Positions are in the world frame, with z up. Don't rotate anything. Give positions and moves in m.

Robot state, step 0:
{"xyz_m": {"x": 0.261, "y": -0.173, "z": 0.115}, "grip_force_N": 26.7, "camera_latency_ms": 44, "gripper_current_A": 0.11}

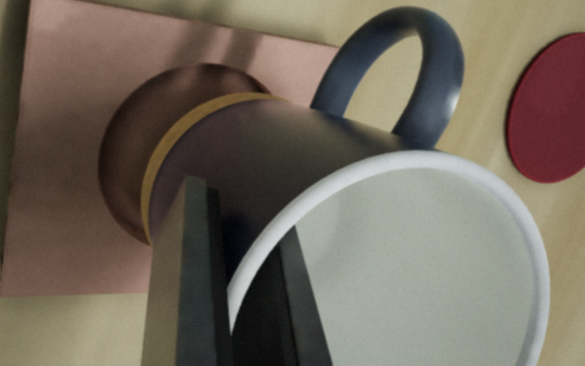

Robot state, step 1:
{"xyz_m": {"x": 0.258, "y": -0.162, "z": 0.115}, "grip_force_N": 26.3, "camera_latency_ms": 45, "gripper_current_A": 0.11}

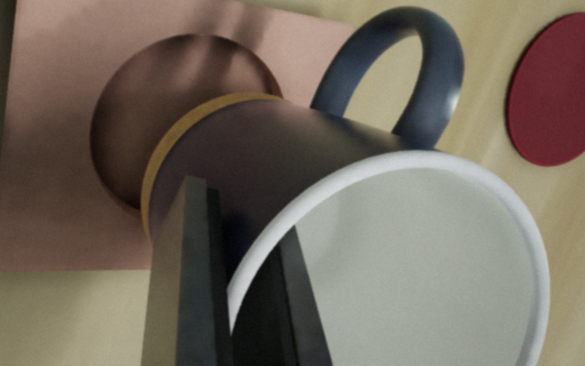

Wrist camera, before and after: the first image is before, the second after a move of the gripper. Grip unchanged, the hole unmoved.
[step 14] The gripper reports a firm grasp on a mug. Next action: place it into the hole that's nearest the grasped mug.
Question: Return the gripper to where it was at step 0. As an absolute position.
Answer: {"x": 0.261, "y": -0.173, "z": 0.115}
